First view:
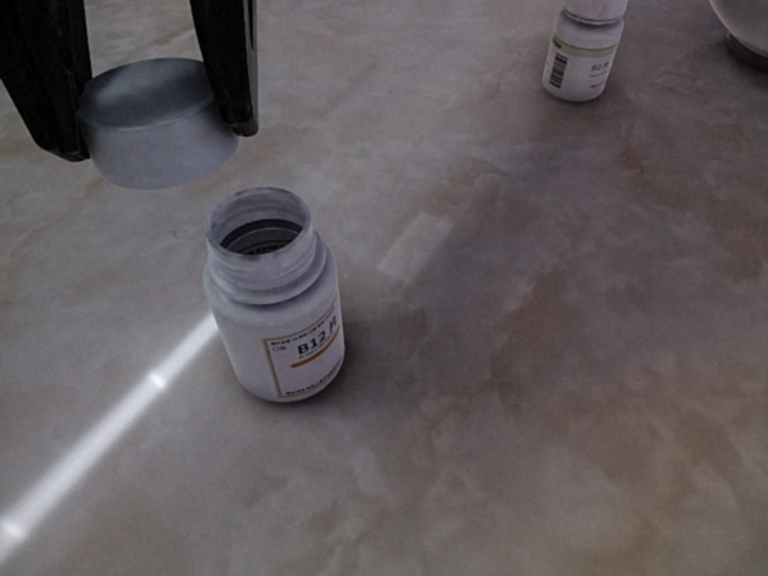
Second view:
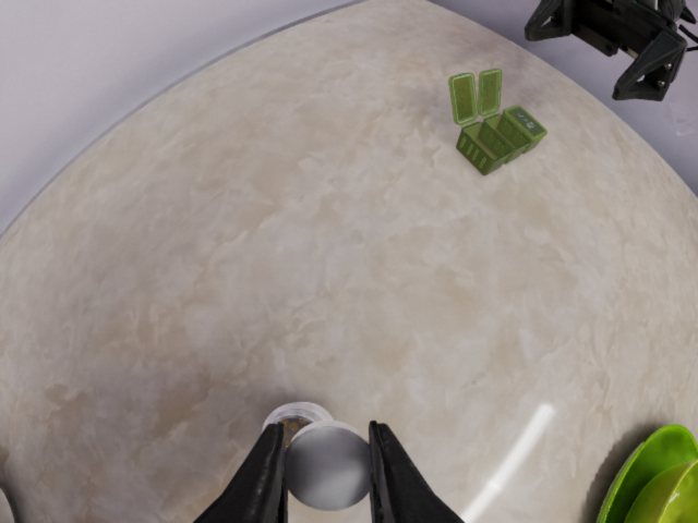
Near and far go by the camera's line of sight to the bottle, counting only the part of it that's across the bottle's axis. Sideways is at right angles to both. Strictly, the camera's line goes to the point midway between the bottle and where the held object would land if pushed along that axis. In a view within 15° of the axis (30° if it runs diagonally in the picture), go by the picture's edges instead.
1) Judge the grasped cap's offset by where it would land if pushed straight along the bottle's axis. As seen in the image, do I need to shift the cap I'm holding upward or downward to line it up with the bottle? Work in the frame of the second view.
upward
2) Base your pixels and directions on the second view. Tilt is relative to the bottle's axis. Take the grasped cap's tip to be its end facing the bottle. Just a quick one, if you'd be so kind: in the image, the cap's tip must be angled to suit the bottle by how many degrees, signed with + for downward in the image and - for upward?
+4°
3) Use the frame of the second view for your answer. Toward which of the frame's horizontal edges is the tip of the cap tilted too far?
Toward the top edge
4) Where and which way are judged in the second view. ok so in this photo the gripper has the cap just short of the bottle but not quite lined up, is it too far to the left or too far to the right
too far to the right
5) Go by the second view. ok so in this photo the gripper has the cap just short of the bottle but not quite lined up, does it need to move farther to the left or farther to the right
farther to the left
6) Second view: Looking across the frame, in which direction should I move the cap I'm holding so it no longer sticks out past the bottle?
To the left.
